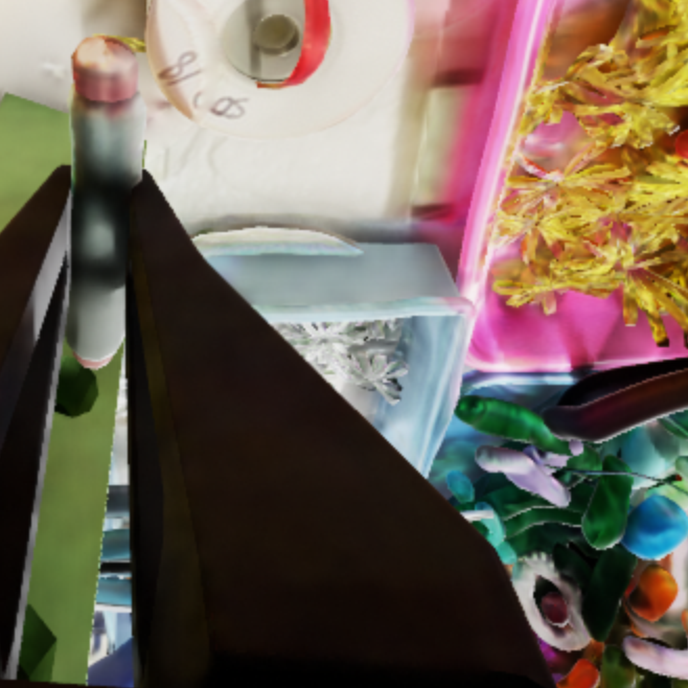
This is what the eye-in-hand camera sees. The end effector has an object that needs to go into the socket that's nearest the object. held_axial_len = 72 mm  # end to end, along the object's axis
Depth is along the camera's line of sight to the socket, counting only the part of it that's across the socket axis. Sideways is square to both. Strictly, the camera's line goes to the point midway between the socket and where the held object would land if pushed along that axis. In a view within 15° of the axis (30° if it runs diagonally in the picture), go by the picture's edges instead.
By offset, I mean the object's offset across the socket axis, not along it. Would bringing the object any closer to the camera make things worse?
No
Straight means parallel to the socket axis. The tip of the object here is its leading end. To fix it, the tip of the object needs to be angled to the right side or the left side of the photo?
It needs to be angled to the left side.
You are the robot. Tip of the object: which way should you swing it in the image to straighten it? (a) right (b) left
b
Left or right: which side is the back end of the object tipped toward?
Left
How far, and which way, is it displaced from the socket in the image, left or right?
2 mm right
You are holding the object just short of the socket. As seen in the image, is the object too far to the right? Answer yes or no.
Yes
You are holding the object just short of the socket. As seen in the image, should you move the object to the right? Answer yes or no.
No
